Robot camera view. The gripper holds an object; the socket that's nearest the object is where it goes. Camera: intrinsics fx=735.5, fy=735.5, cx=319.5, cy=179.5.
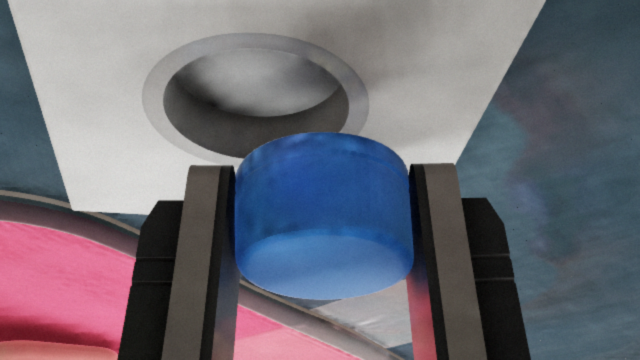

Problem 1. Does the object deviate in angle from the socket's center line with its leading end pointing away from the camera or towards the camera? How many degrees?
1° towards
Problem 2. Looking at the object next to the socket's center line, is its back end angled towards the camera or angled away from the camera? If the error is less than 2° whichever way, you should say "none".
none
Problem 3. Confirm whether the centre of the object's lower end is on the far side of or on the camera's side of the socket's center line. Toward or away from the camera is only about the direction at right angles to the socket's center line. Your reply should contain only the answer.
Far side
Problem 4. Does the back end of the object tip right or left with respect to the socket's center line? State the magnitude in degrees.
0°
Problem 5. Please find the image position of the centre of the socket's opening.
[257, 109]
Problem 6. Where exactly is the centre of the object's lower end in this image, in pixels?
[322, 178]
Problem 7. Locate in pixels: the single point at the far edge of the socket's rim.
[259, 159]
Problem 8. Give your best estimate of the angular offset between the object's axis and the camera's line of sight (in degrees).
59
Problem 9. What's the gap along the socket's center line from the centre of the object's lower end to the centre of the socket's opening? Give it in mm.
12.4 mm
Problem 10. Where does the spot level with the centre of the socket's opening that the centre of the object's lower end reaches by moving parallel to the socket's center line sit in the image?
[321, 119]
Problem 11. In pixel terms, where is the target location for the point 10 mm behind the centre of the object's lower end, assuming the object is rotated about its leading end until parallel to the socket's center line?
[323, 229]
